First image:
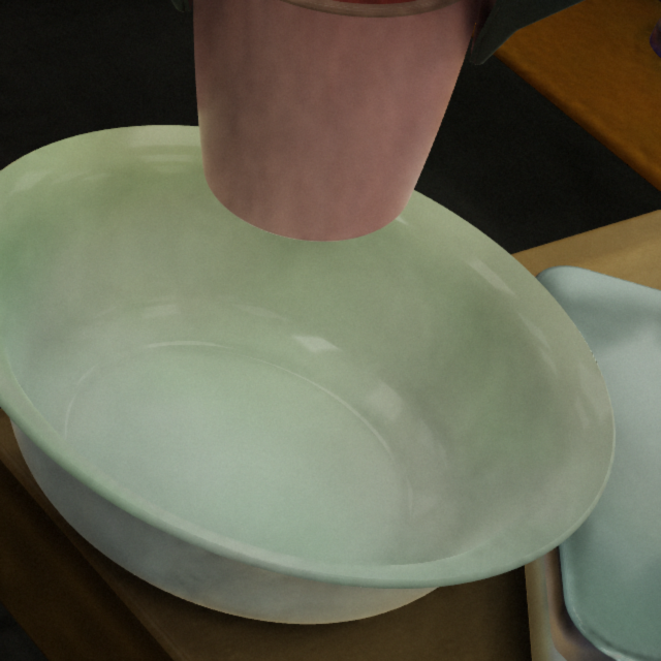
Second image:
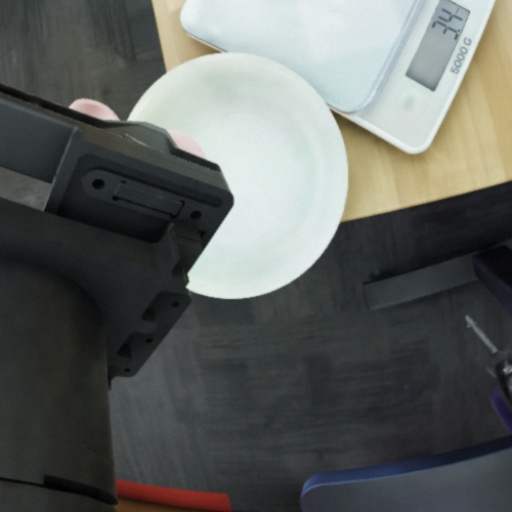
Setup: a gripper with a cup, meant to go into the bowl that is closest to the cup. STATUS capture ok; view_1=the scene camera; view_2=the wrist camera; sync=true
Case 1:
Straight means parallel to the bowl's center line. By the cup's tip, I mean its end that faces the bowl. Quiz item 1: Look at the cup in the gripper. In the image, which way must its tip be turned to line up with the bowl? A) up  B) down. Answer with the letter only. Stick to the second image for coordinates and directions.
B

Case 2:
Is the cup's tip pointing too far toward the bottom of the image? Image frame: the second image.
No

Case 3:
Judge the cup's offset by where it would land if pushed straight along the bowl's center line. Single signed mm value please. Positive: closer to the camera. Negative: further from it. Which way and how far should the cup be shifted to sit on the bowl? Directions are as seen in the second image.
19

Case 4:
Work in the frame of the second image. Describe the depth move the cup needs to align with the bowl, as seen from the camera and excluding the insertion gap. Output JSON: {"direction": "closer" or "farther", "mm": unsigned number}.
{"direction": "closer", "mm": 19}

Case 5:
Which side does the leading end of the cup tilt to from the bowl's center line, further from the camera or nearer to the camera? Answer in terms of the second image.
nearer

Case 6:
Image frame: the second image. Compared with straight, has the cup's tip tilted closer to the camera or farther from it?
Closer to the camera.
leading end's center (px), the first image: [307, 178]
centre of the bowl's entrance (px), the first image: [294, 327]
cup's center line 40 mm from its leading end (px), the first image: [329, 31]
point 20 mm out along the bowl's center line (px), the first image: [320, 259]
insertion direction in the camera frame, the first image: [-0.31, 0.76, 0.58]
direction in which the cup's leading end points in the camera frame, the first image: [-0.13, 0.74, 0.66]
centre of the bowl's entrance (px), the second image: [220, 176]
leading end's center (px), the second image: [173, 170]
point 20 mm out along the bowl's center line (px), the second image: [208, 177]
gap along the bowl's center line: 28 mm
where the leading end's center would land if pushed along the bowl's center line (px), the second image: [192, 169]
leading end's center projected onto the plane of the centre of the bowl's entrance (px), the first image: [271, 272]

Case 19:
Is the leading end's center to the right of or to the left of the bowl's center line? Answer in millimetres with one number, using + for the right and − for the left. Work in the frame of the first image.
-9
